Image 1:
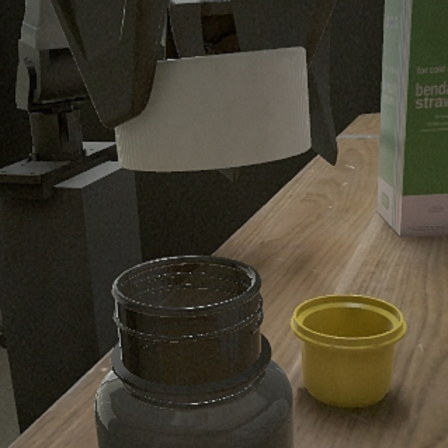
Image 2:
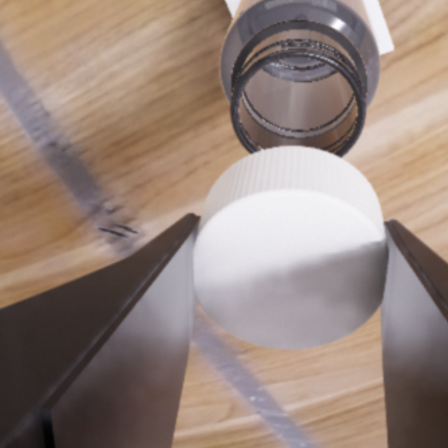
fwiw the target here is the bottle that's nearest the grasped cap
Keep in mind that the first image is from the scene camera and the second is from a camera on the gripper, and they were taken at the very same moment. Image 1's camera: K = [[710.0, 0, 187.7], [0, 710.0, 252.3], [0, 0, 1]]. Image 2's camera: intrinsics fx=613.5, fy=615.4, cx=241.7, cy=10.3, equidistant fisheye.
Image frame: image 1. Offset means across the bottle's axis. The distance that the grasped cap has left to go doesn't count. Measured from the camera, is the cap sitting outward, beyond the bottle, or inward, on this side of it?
Inward
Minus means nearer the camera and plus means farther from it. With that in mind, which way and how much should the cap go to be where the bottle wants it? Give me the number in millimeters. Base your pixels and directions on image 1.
+9.2 mm
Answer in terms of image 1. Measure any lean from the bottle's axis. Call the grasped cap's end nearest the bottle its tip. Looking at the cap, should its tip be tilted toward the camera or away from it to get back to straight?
away
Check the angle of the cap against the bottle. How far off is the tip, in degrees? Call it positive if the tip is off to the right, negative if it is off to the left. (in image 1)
+2°
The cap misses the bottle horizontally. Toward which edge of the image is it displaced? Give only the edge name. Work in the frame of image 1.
right
